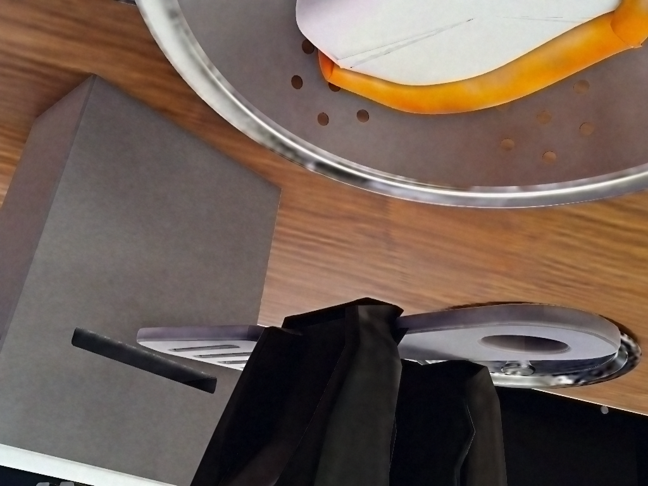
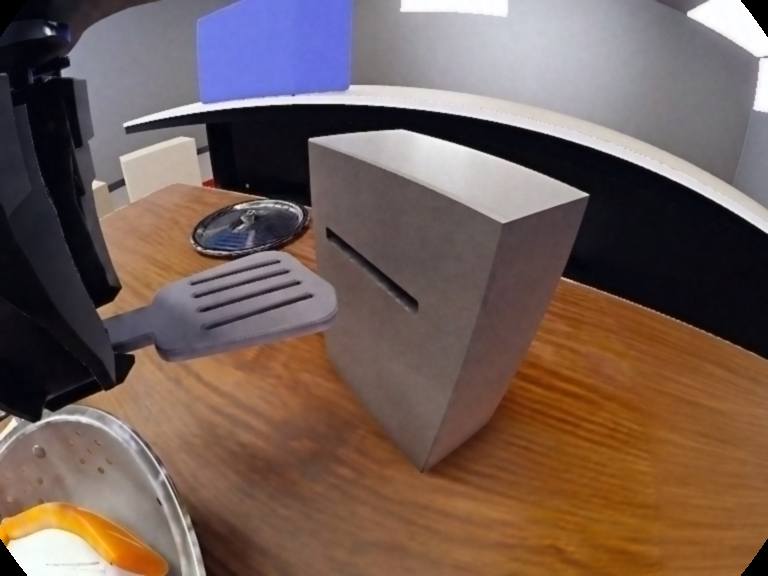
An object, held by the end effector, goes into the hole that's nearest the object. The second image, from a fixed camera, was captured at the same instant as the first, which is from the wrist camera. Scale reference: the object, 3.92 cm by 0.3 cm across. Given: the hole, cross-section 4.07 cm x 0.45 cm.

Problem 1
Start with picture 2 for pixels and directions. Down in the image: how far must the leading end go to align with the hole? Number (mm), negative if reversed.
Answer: 1.4
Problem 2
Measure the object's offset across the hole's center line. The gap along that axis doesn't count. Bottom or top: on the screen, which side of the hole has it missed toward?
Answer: top
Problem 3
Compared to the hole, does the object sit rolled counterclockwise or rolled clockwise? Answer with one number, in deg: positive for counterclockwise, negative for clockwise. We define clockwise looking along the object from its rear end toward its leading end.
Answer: 6
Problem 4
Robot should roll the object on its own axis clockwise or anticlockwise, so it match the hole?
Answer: clockwise
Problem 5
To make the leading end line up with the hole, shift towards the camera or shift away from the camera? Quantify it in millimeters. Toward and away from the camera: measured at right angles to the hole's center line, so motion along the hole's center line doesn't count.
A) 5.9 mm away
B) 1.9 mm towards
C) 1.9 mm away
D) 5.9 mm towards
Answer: D
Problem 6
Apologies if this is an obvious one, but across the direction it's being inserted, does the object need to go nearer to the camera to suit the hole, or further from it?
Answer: nearer
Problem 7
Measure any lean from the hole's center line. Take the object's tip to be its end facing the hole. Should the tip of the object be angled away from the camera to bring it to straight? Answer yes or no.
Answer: no
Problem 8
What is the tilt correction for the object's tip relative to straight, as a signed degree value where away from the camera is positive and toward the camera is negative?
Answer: -4°
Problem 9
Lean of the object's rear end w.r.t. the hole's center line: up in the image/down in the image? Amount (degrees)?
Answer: up, 4°
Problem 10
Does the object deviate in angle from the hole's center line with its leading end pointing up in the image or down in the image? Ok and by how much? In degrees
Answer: down, 4°
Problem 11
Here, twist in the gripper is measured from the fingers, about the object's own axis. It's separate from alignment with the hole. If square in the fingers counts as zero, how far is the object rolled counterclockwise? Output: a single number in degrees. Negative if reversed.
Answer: 10
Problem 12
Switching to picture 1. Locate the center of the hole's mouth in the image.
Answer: [149, 362]
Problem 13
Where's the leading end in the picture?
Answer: [196, 354]
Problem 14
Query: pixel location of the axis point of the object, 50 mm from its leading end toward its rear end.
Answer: [346, 345]
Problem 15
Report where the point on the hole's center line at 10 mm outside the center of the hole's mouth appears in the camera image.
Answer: [173, 357]
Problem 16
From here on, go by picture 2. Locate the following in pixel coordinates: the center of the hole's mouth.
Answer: [363, 264]
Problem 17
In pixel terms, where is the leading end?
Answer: [315, 275]
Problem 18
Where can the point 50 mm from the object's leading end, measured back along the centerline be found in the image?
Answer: [115, 333]
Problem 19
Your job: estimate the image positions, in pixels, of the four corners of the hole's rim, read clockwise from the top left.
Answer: [325, 225], [419, 302], [416, 318], [326, 239]
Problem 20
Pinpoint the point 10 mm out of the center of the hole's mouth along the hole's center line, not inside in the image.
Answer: [327, 277]
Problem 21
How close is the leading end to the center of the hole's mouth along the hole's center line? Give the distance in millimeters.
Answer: 10.6 mm
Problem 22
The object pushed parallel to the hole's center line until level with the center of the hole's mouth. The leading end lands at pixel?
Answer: [352, 262]
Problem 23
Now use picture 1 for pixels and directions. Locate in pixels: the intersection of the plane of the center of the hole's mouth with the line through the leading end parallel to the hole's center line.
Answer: [170, 359]
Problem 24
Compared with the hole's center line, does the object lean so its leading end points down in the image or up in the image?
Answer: up
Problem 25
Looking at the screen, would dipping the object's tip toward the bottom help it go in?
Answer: Yes
